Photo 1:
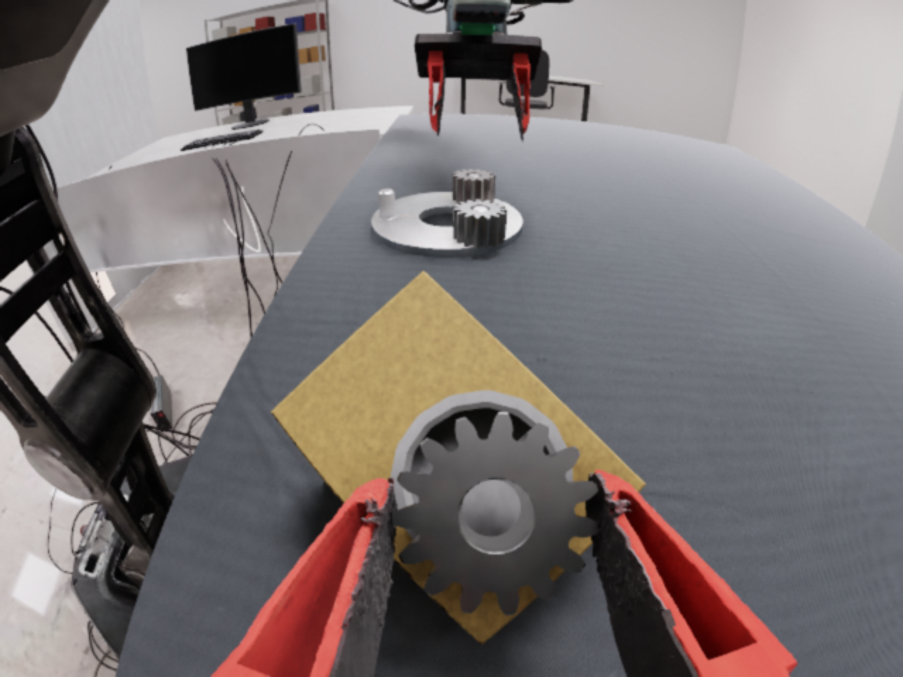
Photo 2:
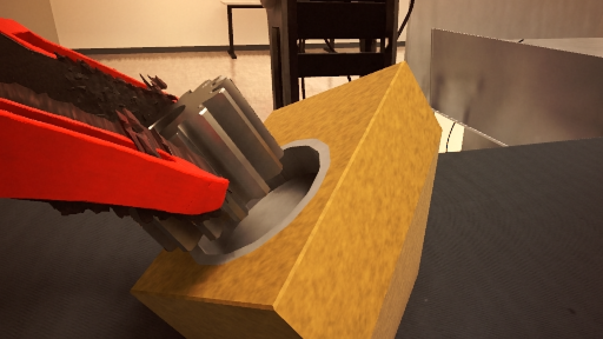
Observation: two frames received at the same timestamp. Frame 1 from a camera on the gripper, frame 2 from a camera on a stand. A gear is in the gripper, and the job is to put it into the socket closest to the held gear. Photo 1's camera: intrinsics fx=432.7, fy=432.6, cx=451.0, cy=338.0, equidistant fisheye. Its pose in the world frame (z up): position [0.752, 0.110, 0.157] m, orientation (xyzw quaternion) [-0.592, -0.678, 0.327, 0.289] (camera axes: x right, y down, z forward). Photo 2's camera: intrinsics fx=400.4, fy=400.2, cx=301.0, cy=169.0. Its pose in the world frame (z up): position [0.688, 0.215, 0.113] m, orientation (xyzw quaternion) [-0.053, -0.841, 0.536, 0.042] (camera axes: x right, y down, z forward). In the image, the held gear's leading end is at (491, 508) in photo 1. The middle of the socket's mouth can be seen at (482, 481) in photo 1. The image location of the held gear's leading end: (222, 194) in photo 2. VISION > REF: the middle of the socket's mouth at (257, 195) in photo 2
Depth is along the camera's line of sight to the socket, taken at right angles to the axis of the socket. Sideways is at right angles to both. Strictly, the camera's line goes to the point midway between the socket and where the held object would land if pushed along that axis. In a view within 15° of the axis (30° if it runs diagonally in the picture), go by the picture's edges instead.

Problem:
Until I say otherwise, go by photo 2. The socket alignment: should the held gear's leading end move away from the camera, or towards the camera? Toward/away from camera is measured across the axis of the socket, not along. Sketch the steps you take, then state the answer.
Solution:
Leading end at (222, 194), socket at (257, 195)
Gap along the axis ≈ 7.7 mm
Pushed straight in, it lands at (239, 212)
Its miss has a component of 1.2 px towards the camera
Scale that way ≈ 1.37 px/mm
Offset = 1.2 / 1.37 = 0.9 mm
Final answer: Away

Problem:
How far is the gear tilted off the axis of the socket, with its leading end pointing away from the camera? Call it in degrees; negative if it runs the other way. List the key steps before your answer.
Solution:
If it were straight, the gear would be seen about 70° from end-on
It's seen about 68° from end-on
Its back end leans 70 - 68 = 2° towards the camera, so its leading end points away from the camera
Final answer: 2
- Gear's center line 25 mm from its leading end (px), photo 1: (496, 515)
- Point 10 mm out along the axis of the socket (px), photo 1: (481, 482)
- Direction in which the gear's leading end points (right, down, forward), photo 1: [0.05, 0.32, 0.95]
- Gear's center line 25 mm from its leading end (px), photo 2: (162, 126)
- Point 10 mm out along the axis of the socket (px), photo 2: (236, 171)
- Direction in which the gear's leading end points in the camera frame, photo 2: [0.53, 0.73, 0.44]
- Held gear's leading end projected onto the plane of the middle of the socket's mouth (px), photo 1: (490, 505)

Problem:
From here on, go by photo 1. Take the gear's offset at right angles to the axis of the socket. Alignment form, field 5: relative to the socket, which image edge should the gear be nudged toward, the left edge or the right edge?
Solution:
Left edge

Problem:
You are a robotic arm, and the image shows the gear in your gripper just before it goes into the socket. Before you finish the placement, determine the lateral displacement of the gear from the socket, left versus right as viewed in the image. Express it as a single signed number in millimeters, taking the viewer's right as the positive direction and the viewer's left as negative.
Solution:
+2.3 mm
